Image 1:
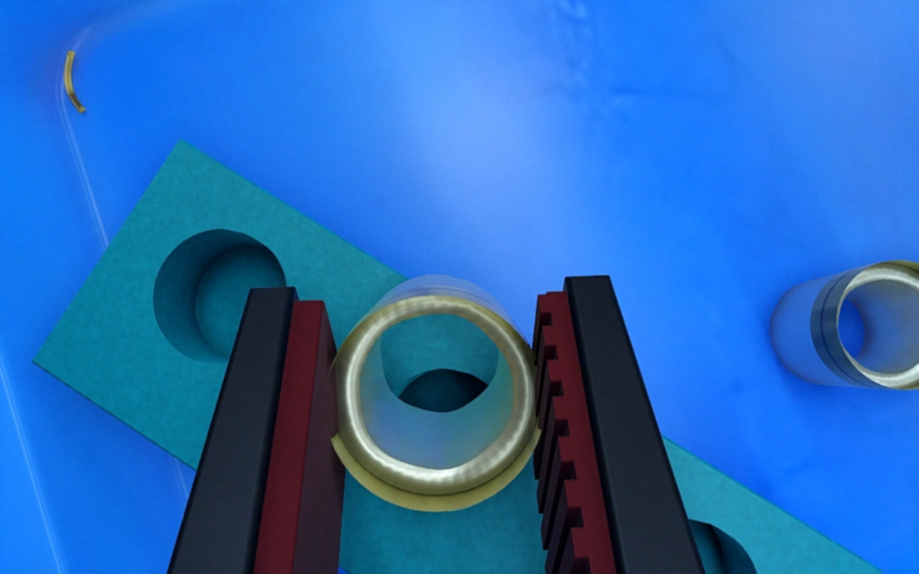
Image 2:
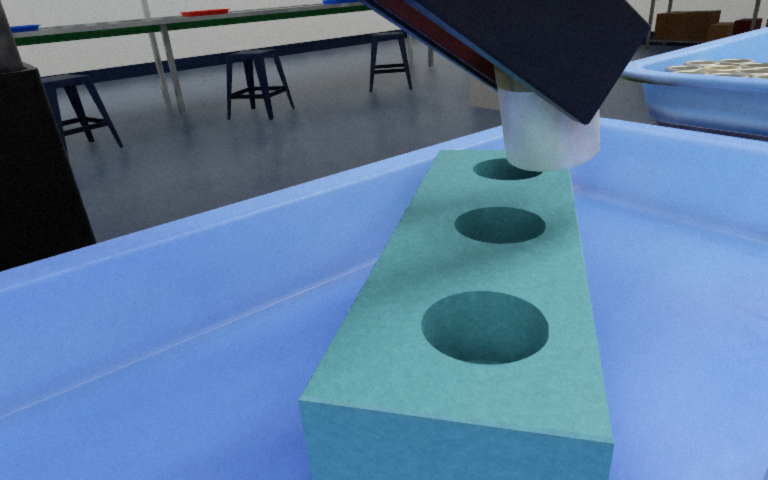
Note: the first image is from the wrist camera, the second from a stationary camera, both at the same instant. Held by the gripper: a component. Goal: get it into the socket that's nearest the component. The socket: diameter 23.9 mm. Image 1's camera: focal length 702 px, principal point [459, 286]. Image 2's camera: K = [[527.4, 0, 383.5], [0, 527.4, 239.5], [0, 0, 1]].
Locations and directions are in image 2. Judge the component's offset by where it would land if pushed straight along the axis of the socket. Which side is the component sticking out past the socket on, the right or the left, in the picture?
right
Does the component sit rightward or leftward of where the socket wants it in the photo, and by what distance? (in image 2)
Rightward, 12.3 mm
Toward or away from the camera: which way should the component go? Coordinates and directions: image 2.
Toward the camera
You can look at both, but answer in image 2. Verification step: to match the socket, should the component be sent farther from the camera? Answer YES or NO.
NO
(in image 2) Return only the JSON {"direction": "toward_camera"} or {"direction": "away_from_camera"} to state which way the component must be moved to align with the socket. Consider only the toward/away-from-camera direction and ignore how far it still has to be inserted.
{"direction": "toward_camera"}
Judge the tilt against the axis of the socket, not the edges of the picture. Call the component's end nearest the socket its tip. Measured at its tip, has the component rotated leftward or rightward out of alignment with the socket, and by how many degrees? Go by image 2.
Rightward, 8°
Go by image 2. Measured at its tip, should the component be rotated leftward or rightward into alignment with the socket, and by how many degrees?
Leftward, 8°
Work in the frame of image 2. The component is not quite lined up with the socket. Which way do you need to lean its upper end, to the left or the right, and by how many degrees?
To the right, 8°
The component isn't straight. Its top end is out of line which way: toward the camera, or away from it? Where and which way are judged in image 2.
toward
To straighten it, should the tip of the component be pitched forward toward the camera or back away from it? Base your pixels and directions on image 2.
The tip should be pitched forward toward the camera.
